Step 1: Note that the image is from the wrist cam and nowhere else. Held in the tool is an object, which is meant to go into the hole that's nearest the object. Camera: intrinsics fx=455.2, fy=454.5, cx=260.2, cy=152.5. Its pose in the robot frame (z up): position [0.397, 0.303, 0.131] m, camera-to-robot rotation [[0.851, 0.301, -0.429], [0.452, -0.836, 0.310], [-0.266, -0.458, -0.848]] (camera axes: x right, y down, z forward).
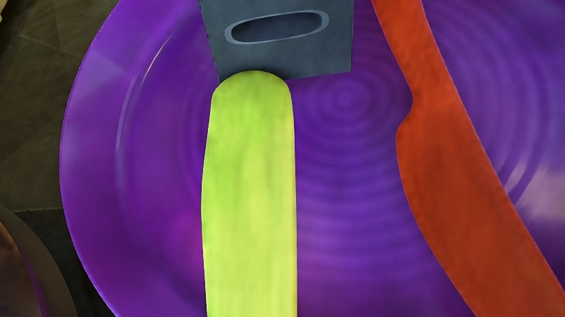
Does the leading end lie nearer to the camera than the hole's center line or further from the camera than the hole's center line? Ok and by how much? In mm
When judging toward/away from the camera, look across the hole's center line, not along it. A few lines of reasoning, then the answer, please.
Leading end at (248, 73), hole at (276, 27)
Gap along the axis ≈ 0.7 mm
Pushed straight in, it lands at (248, 71)
Its miss has a component of 40.8 px further from the camera
Scale that way ≈ 3.45 px/mm
Offset = 40.8 / 3.45 = 11.8 mm
Answer: Further, 11.8 mm
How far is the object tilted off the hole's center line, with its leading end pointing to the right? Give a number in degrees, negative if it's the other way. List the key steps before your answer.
Leading end at (248, 73)
50 mm back along its center line: (252, 262)
If it were straight, that would be at (257, 253)
The difference has a component of 6.3 px to the left
At about 5.6 px/mm, that's 6.3 / 5.6 = 1.1 mm
Its tail end leans asin(1.1 / 50) = 1° that way, so its leading end points to the right
Answer: 1
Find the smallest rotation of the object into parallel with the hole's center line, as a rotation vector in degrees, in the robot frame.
[-3, -2, 2]
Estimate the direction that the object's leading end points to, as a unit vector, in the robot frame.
[-0.53, 0.84, -0.14]
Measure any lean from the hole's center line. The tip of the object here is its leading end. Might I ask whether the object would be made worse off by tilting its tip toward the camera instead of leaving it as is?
Yes
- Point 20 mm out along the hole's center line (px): (283, 84)
